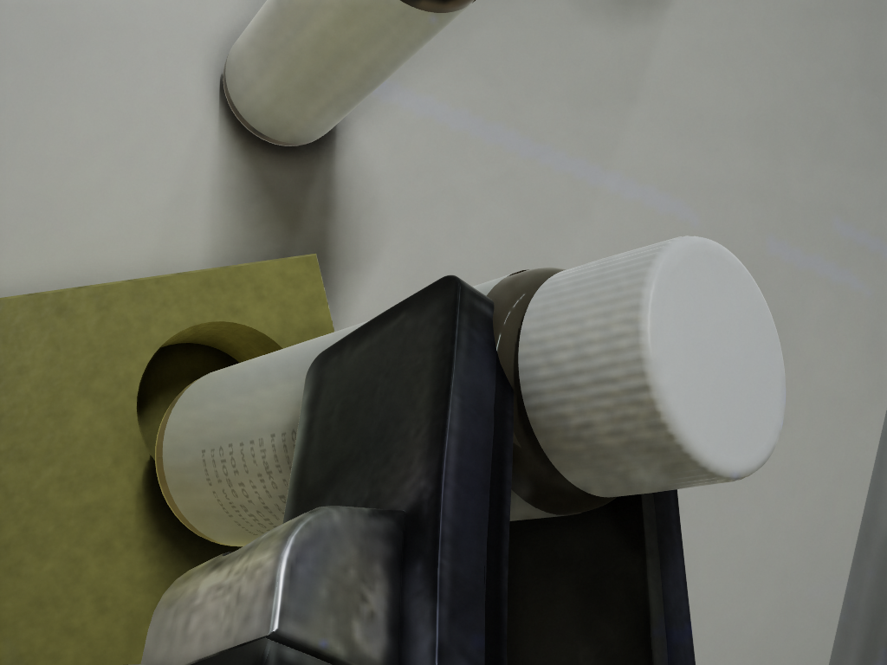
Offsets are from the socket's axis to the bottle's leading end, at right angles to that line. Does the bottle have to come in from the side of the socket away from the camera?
No
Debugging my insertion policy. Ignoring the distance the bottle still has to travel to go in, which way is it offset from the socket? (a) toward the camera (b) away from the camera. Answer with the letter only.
a
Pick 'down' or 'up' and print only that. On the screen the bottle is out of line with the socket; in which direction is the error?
down
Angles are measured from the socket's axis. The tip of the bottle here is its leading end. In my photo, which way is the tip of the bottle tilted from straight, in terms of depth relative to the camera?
Toward the camera
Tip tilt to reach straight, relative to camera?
13° away from the camera.
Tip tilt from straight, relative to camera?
13° toward the camera.
